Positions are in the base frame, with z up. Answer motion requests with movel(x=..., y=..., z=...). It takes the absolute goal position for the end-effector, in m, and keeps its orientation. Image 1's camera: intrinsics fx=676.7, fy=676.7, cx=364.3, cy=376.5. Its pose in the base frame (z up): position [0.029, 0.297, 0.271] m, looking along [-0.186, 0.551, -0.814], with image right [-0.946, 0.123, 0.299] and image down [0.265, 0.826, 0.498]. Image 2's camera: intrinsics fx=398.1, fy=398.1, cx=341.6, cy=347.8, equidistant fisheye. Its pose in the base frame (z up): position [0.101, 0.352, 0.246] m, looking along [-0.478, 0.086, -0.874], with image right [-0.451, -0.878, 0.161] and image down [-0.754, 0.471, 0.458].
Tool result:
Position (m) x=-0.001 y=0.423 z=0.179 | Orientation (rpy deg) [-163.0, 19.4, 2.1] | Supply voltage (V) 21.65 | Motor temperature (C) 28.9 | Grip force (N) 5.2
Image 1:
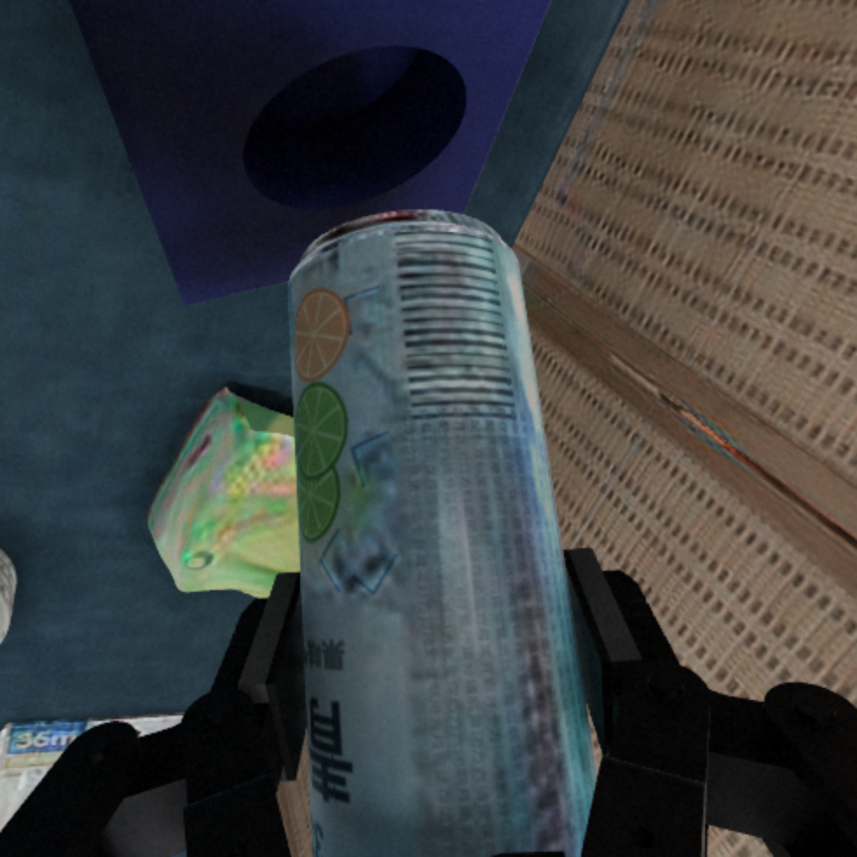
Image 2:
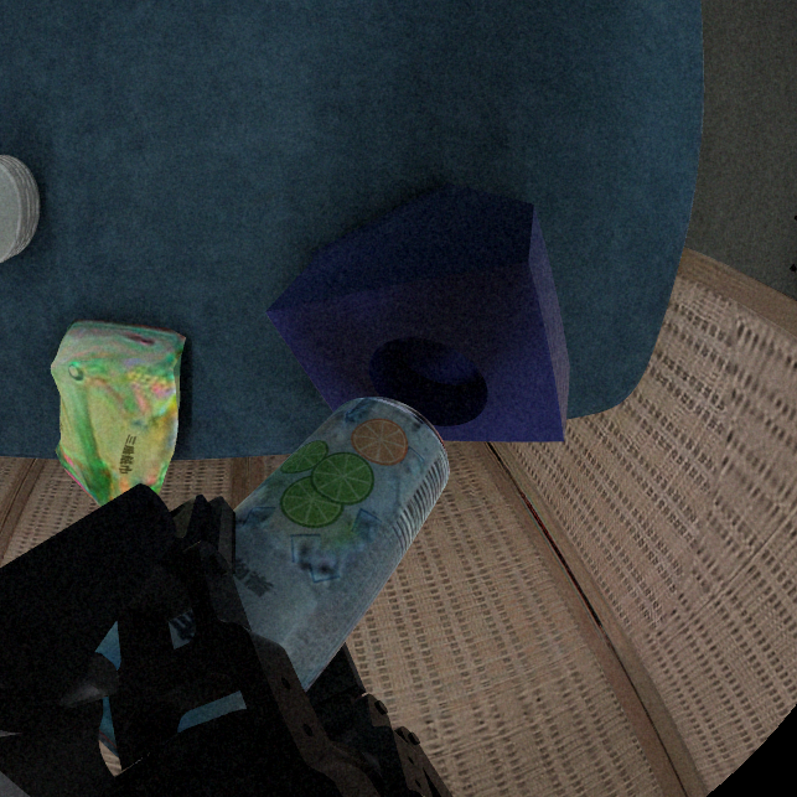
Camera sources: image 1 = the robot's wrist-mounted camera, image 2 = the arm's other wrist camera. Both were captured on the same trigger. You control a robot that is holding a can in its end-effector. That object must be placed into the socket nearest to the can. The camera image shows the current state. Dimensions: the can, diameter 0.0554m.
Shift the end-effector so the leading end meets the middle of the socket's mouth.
movel(x=0.000, y=0.398, z=0.155)
